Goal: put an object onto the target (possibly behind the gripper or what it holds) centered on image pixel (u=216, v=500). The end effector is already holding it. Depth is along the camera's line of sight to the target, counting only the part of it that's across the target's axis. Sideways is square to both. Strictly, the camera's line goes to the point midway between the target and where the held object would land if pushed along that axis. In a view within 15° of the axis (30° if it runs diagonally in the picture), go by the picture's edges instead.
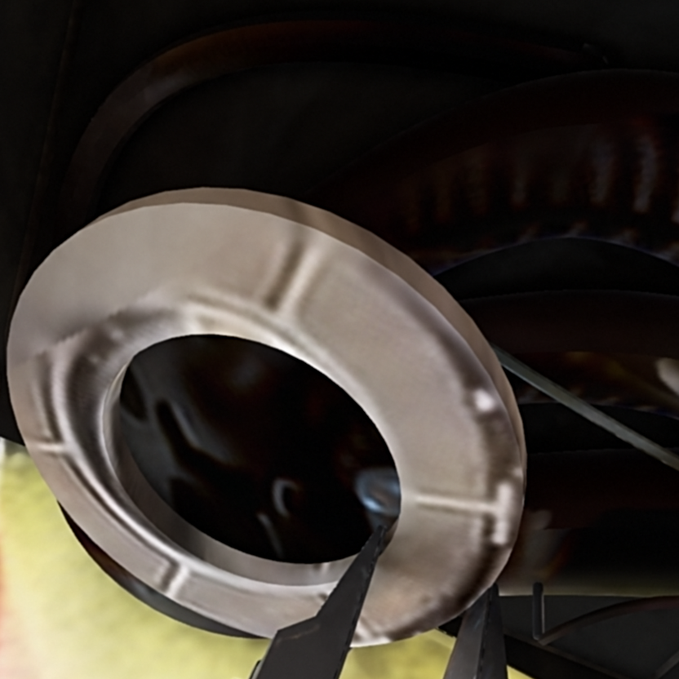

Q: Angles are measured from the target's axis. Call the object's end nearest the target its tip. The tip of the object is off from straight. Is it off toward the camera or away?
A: toward

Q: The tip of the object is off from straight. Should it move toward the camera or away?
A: away

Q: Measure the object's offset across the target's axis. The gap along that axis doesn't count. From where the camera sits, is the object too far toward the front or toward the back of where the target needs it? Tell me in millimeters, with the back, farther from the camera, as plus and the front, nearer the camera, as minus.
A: -25 mm

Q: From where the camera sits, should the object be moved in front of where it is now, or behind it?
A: behind

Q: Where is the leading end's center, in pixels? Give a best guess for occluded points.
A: [257, 456]

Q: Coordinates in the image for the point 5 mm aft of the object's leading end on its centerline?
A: [248, 471]

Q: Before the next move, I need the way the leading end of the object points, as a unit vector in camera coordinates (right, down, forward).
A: [0.32, -0.65, 0.69]

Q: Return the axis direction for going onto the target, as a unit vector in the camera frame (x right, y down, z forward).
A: [0.24, -0.52, 0.82]

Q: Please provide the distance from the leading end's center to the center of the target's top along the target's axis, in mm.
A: 13 mm

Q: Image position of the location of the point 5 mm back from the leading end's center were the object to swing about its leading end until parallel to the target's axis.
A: [250, 468]

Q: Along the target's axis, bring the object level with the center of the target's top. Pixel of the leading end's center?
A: [274, 428]
